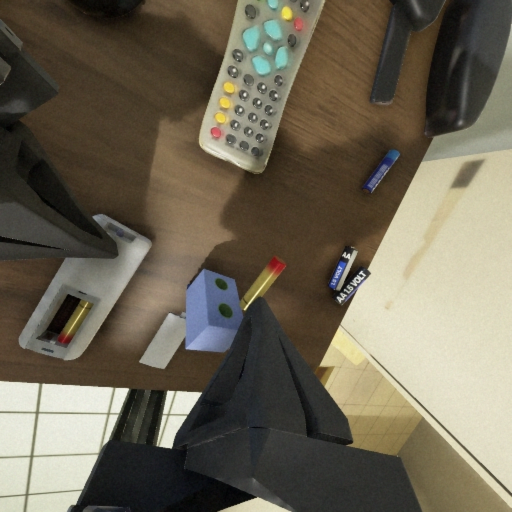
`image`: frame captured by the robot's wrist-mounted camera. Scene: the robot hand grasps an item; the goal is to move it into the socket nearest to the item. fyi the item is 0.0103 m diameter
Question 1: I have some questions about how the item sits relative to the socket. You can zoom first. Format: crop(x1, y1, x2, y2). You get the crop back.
crop(200, 250, 300, 350)
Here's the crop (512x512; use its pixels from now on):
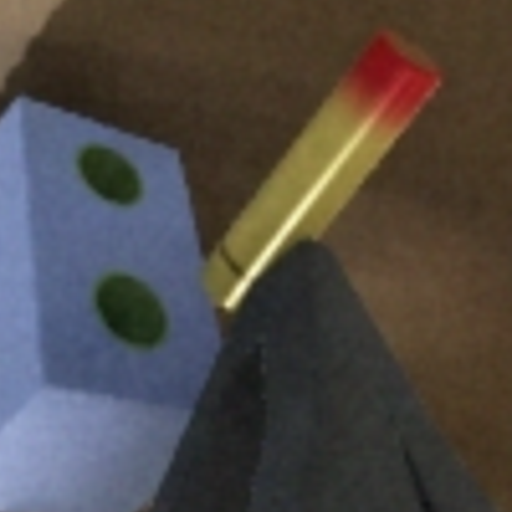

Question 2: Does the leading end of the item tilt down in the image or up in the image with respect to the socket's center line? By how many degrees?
Down, 7°

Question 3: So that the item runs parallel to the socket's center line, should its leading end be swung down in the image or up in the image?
Up

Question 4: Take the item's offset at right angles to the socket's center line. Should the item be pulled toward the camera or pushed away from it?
pulled

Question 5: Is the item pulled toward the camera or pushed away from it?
pushed

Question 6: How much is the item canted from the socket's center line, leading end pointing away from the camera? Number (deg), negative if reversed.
-6

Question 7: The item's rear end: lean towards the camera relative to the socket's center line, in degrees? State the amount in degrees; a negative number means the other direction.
-6

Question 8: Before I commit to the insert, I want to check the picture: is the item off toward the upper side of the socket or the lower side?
It's off toward the lower side in the picture.

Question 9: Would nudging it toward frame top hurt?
No

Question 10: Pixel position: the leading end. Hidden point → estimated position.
[226, 294]

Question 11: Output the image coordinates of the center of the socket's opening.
[131, 310]

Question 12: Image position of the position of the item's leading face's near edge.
[213, 308]

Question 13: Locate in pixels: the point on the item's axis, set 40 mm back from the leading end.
[392, 78]

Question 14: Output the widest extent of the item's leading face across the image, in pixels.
73 px

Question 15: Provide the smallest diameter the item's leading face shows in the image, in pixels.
37 px

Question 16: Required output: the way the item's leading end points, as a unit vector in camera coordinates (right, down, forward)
[-0.56, 0.78, 0.27]

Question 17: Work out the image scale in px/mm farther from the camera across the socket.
4.7

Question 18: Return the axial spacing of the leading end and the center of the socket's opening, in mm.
11.2 mm

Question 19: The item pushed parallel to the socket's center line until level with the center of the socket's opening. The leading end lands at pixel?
[180, 338]
